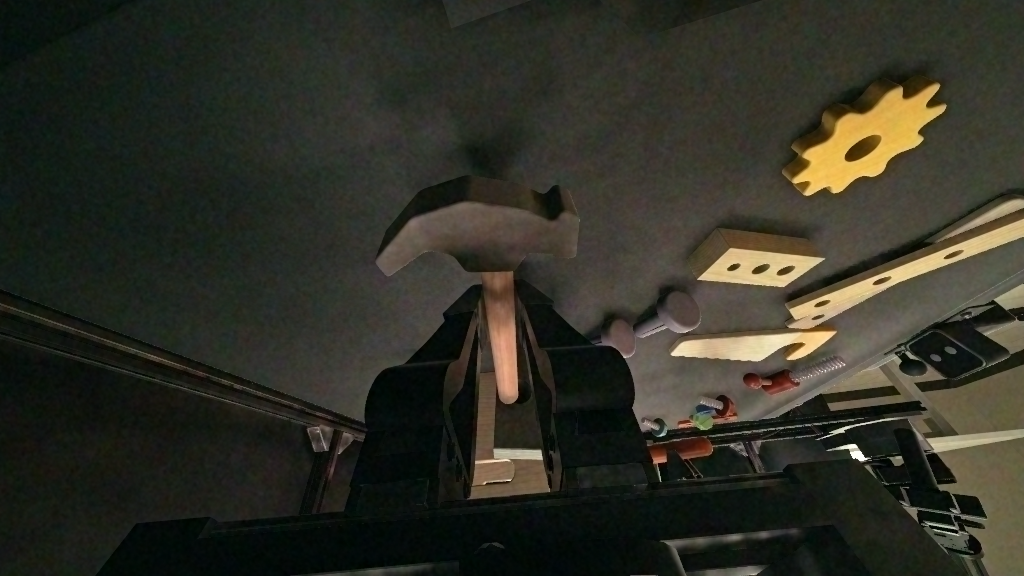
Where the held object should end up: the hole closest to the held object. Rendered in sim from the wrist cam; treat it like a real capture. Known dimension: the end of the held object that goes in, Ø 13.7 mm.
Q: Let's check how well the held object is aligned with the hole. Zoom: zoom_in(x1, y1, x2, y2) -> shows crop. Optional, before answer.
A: zoom_in(470, 340, 570, 440)
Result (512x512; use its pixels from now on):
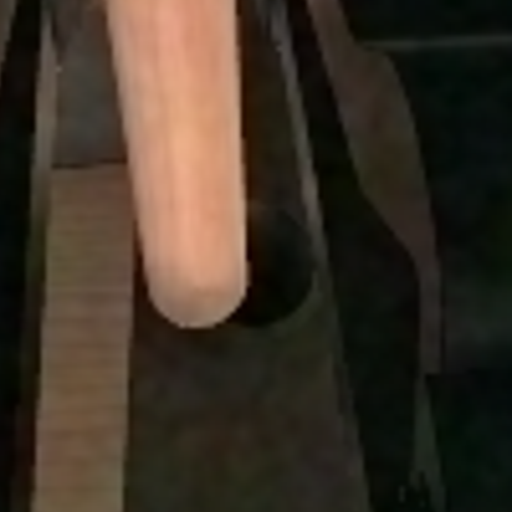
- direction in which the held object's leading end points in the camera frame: [0.03, 0.69, 0.72]
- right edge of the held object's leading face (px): [246, 288]
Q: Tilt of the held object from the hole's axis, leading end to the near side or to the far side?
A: near side
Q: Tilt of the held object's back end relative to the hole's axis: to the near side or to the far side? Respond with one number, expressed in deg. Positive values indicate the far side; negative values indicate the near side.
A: 6
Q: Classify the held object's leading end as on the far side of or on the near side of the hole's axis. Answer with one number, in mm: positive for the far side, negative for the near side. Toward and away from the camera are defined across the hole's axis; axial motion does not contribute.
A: -4.8
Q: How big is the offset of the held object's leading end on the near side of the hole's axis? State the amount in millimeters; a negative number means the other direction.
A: 4.8
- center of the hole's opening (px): [252, 262]
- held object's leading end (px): [197, 283]
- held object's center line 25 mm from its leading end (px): [188, 195]
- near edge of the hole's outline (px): [245, 326]
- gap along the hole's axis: 3.0 mm
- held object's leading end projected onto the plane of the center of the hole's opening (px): [196, 290]
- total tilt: 8 degrees
